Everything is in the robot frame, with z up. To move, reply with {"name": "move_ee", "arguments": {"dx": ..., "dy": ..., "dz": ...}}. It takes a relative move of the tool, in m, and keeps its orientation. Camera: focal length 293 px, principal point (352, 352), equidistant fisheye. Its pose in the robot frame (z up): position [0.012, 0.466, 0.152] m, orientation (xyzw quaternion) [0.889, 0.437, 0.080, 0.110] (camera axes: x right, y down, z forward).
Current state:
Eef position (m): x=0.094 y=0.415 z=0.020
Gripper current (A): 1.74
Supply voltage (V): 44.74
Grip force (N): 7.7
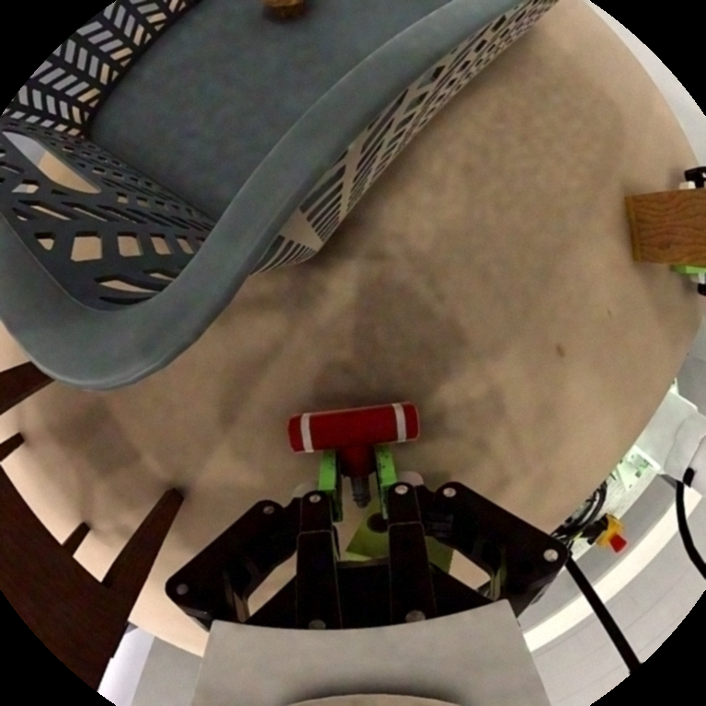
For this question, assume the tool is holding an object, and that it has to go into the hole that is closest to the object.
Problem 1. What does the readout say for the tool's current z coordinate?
0.020
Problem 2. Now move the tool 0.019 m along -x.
{"name": "move_ee", "arguments": {"dx": -0.019, "dy": 0.000, "dz": 0.000}}
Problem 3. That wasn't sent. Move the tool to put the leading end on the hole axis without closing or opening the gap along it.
{"name": "move_ee", "arguments": {"dx": 0.005, "dy": 0.008, "dz": 0.003}}
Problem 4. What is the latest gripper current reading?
1.74 A
